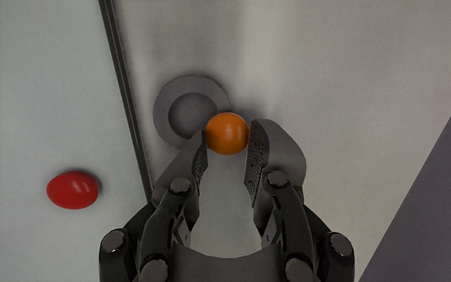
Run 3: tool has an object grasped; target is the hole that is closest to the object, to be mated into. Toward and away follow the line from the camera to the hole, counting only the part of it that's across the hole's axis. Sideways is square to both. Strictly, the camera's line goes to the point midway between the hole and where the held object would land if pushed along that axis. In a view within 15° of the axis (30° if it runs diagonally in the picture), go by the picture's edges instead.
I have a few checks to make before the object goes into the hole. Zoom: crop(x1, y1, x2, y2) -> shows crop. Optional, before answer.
crop(150, 60, 330, 240)
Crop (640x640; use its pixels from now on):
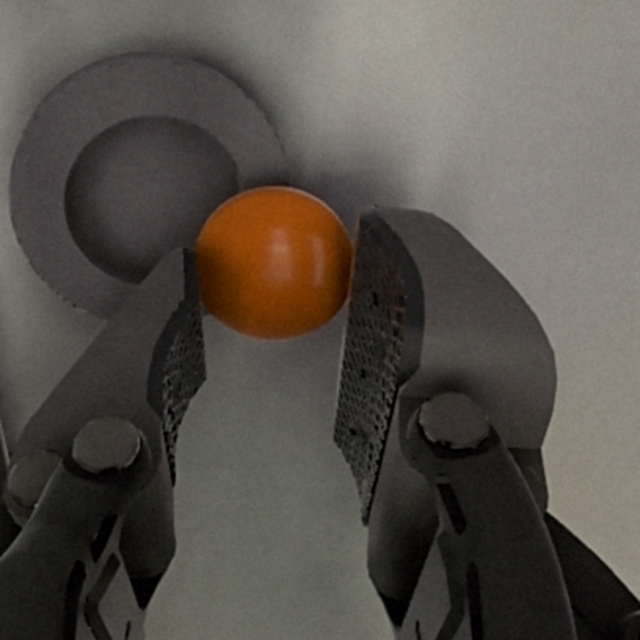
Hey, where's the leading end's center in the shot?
(273, 257)
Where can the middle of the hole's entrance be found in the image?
(157, 205)
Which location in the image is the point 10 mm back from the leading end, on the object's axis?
(274, 277)
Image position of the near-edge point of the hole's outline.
(117, 122)
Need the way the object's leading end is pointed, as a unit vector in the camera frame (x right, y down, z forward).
[0.00, -0.41, 0.91]
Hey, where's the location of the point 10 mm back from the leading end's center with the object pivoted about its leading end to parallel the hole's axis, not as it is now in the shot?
(286, 278)
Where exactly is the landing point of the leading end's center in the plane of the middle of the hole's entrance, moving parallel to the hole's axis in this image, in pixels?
(266, 245)
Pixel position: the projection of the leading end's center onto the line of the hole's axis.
(159, 216)
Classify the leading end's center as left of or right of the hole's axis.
right
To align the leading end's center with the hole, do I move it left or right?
left
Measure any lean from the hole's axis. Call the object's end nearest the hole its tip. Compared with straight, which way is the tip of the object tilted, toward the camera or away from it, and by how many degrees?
Away from the camera, 6°
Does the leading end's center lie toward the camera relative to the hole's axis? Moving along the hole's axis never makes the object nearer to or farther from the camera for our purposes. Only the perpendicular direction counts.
no
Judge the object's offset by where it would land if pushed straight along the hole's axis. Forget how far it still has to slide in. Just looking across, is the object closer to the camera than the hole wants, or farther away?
farther away
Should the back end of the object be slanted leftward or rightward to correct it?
It should be slanted rightward.
